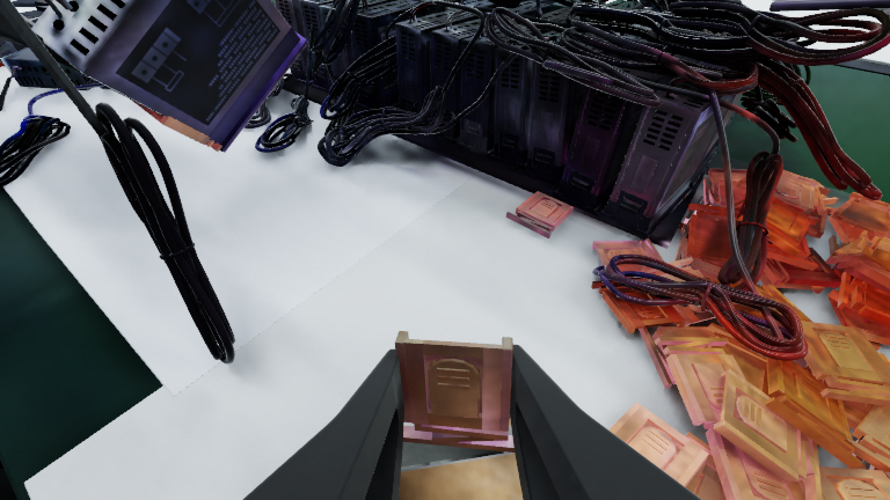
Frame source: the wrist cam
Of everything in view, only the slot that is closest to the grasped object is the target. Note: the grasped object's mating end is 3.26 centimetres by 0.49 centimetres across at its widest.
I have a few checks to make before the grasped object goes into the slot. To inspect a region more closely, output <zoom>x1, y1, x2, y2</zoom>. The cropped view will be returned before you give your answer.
<zoom>360, 250, 600, 490</zoom>
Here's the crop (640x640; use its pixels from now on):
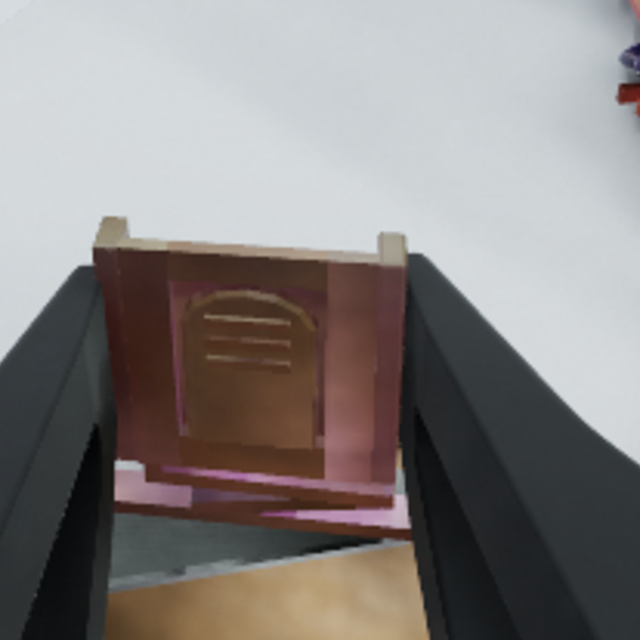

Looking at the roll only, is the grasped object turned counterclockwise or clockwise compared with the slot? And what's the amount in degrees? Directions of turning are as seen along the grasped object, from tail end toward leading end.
16° clockwise

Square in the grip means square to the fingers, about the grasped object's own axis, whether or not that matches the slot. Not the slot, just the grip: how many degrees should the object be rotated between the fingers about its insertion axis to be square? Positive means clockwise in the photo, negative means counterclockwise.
-8°

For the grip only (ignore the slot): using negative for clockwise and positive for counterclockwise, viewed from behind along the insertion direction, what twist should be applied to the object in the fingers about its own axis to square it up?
8°

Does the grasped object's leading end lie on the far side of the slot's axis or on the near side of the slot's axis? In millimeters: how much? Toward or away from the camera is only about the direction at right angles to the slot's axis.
0.3 mm to the near side

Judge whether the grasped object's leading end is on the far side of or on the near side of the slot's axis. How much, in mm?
0.3 mm to the near side

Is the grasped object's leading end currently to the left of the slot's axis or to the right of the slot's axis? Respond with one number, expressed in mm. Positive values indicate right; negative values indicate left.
+2.9

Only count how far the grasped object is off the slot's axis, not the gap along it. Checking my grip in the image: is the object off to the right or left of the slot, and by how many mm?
Right, 2.9 mm
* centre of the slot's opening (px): x=230, y=529
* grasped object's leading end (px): x=256, y=510
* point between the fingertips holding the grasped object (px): x=251, y=305
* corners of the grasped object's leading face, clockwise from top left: x=111, y=480, x=410, y=507, x=411, y=542, x=103, y=512
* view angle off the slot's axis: 38°
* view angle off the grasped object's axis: 38°
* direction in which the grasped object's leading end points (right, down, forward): [0.03, 0.90, 0.44]
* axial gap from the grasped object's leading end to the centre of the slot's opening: 3.2 mm
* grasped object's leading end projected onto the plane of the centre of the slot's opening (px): x=257, y=530
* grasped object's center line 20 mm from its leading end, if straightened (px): x=251, y=370
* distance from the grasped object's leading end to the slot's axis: 2.9 mm
